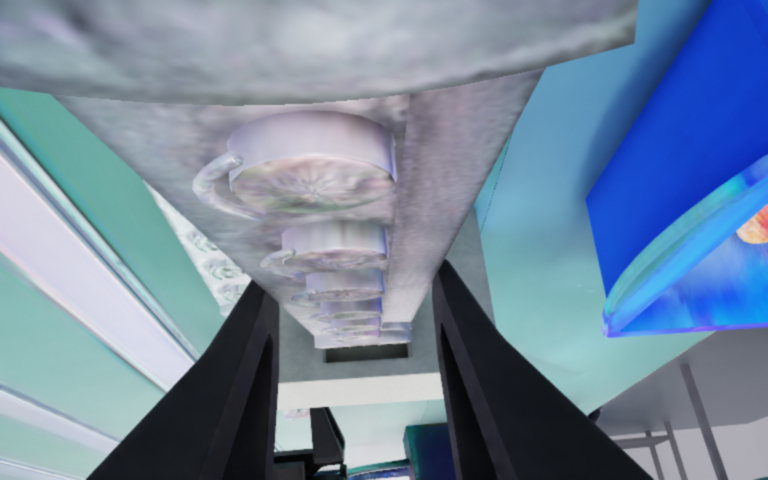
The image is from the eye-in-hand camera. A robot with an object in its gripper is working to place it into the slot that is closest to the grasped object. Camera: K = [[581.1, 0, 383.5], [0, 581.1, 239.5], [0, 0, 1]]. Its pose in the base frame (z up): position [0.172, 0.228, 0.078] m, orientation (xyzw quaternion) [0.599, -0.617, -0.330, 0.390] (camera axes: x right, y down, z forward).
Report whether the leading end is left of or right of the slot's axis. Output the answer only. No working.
Left
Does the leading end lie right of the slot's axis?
No
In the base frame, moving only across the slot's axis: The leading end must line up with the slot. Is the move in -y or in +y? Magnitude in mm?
1.7 mm -y
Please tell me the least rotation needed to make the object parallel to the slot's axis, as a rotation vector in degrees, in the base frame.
[0, 14, -2]
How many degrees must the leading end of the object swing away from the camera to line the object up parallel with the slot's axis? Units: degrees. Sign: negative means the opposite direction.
-14
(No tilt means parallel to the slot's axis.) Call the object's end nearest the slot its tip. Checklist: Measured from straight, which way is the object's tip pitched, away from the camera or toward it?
The tip is pitched 14° away from the camera.
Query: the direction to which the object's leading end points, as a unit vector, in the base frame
[-0.97, -0.03, -0.24]
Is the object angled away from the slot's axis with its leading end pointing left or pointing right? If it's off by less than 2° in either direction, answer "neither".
neither
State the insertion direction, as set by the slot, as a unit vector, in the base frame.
[-1.00, 0.00, 0.00]
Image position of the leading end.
(362, 329)
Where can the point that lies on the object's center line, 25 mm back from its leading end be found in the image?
(361, 322)
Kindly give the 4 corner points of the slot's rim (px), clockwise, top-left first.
(322, 331), (410, 326), (413, 357), (322, 363)
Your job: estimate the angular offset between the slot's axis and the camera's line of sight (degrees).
19
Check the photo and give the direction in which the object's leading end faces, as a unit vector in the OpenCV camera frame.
[-0.01, 0.25, 0.97]
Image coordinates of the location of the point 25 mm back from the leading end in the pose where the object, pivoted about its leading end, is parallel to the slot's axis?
(362, 306)
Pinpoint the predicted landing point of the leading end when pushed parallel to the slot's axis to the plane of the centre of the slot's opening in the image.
(363, 344)
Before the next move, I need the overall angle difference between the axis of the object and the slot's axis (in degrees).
14
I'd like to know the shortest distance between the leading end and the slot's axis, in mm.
1.7
